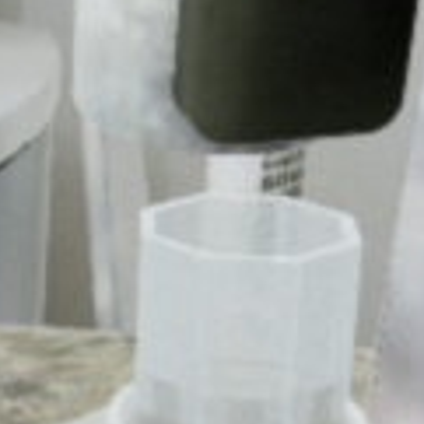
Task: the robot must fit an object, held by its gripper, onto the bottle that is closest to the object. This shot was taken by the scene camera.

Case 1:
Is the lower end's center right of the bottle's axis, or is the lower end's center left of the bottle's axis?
left

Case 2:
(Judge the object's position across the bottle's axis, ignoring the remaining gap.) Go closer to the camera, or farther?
Closer.

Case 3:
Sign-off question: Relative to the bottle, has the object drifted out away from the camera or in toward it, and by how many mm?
Out away from the camera, 11 mm

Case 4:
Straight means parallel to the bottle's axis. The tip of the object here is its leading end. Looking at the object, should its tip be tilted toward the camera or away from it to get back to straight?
toward

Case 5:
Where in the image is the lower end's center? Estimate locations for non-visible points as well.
(208, 98)

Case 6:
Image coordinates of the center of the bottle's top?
(248, 223)

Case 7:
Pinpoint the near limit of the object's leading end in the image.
(202, 153)

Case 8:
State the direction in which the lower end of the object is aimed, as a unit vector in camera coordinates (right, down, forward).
[-0.04, 0.86, 0.50]

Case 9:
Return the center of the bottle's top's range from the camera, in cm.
16.5 cm

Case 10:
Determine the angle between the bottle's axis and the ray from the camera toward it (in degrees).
73.4°

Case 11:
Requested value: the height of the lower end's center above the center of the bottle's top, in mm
10 mm

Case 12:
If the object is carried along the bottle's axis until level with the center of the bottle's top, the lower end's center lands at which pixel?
(203, 190)

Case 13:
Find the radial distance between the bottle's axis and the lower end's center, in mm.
12 mm
